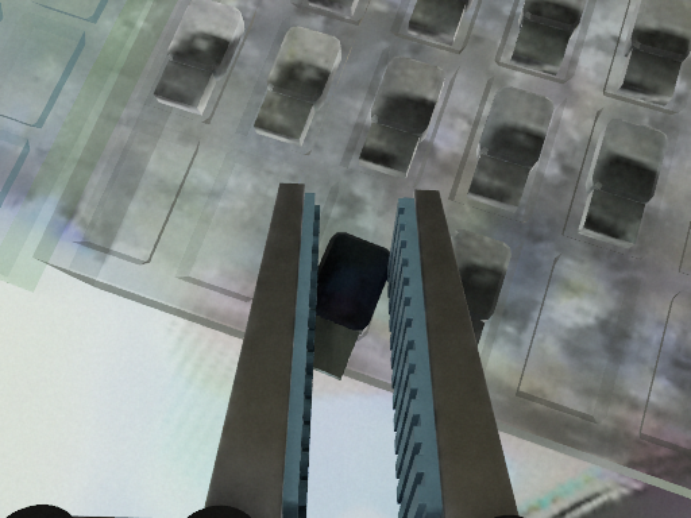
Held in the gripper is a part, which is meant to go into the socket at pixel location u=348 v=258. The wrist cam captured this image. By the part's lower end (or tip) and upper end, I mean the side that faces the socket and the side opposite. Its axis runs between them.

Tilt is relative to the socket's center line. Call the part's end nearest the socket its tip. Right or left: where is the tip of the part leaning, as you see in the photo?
left

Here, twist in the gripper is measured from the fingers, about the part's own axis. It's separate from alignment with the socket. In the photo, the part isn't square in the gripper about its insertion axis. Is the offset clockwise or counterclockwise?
Clockwise

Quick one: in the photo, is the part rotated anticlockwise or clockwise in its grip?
It's rotated clockwise in its grip.

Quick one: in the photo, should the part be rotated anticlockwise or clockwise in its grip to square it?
It should be rotated anticlockwise in its grip.

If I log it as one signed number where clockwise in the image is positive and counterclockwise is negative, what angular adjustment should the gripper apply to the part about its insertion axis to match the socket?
-2°

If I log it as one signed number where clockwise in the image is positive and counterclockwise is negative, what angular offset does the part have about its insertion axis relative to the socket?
2°

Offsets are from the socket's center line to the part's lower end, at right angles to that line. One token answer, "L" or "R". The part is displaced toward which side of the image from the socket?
L

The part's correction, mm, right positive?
1.6 mm

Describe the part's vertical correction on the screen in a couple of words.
Move it up

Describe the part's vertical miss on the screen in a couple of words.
Too far down

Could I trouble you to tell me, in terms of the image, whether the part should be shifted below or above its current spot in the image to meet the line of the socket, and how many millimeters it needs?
Above, 12.9 mm
